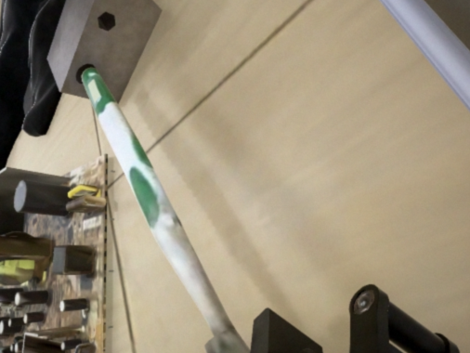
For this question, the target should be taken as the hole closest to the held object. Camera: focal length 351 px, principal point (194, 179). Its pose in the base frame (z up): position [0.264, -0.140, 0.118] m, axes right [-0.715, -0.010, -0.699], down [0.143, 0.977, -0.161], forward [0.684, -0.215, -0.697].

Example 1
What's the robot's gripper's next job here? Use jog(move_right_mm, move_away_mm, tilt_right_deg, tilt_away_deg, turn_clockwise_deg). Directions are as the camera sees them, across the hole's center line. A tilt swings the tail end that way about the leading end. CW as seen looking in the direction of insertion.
jog(-1.5, 1.7, 0, 2, 0)
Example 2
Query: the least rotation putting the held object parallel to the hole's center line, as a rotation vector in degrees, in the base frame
[-1, -1, -2]
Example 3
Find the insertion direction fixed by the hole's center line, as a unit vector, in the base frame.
[0.61, -0.79, 0.00]
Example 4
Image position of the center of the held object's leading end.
(89, 75)
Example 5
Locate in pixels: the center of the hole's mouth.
(85, 74)
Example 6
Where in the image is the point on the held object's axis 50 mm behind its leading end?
(115, 125)
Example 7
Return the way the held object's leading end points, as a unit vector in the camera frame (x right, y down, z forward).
[-0.43, -0.66, 0.61]
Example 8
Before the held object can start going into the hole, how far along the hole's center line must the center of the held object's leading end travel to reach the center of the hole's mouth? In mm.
5.9 mm
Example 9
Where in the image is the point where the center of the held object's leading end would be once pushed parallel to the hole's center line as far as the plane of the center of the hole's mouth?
(87, 70)
